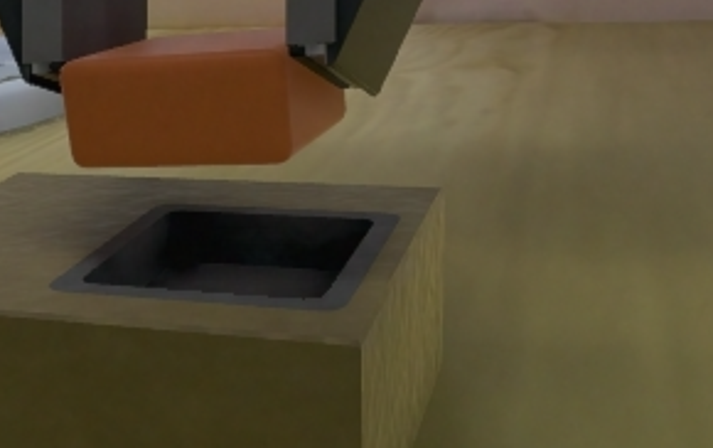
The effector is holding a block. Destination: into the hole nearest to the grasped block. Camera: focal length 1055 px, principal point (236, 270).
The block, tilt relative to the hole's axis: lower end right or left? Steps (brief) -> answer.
Lower end at (216, 145)
10 mm back along its center line: (209, 74)
If it were straight, that would be at (212, 74)
The difference has a component of 3.0 px left
At about 7.21 px/mm, that's 3.0 / 7.21 = 0.4 mm
Its back end leans asin(0.4 / 10) = 2° that way, so its lower end points right
=> right
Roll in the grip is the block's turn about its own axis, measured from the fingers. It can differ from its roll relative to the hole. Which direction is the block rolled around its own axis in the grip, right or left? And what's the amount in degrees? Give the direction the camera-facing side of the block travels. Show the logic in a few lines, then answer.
Across its lower end, its midline runs from (119, 148) to (321, 142)
Square in the fingers, that would run from (118, 148) to (322, 141)
So it's rolled about 1° left
=> left, 1°
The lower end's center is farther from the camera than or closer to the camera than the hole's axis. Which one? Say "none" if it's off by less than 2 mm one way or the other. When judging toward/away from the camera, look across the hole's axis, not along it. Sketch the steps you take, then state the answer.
Lower end at (216, 145), hole at (236, 248)
Gap along the axis ≈ 14.0 mm
Pushed straight in, it lands at (222, 239)
Its miss has a component of 10.1 px farther from the camera
Scale that way ≈ 2.2 px/mm
Offset = 10.1 / 2.2 = 4.6 mm
=> farther
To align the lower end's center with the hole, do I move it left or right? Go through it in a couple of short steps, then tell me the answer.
Lower end at (216, 145), hole at (236, 248)
Gap along the axis ≈ 14.0 mm
Pushed straight in, it lands at (222, 239)
Its miss has a component of 12.8 px left
Scale that way ≈ 6.94 px/mm
Offset = 12.8 / 6.94 = 1.8 mm
=> right
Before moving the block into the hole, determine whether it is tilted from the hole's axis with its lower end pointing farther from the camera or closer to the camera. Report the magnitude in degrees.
closer, 3°
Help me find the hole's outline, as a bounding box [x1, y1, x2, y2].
[76, 209, 377, 300]
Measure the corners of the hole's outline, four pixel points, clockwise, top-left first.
(76, 282), (170, 209), (377, 219), (321, 300)
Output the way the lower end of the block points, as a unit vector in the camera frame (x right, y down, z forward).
[0.10, 0.95, 0.30]
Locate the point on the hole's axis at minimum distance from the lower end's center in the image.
(230, 152)
